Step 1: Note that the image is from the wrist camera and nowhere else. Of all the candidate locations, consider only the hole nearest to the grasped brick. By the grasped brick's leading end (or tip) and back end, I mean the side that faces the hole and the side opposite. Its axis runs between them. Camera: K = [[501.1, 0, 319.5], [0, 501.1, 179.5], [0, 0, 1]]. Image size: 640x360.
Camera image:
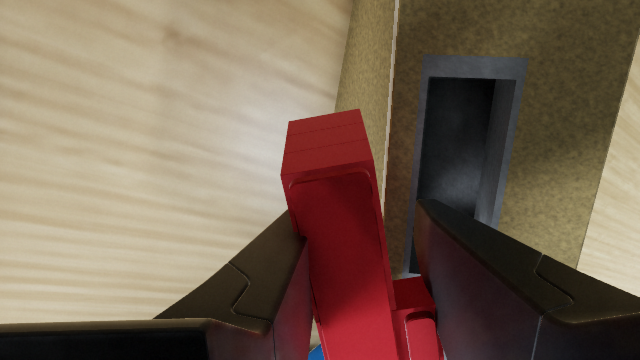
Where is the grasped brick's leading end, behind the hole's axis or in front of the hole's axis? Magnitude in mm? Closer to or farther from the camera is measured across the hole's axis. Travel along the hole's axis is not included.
4.0 mm behind
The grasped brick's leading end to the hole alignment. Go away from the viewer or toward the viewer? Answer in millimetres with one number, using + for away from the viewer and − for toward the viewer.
-4.0
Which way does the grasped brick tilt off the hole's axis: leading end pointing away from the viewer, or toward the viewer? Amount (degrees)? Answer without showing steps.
1° toward
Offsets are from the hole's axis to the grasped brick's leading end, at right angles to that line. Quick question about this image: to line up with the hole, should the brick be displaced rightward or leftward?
It should be displaced rightward.
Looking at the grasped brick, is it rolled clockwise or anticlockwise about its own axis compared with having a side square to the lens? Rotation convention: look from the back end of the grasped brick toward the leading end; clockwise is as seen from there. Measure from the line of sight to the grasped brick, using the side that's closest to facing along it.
anticlockwise
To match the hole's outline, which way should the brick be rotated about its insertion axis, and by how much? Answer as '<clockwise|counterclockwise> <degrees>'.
clockwise 11
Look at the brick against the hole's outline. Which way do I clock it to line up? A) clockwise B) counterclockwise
A
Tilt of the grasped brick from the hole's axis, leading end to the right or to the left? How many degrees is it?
7° left
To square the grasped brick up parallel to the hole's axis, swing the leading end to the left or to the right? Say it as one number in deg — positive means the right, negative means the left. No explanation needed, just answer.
+7
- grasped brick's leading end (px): x=342, y=209
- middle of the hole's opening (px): x=457, y=185
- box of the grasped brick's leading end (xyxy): [288, 108, 387, 294]
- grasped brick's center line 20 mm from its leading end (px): x=346, y=256
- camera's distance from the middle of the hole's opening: 11.9 cm
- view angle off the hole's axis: 26°
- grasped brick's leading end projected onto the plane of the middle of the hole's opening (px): x=342, y=206
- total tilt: 7°
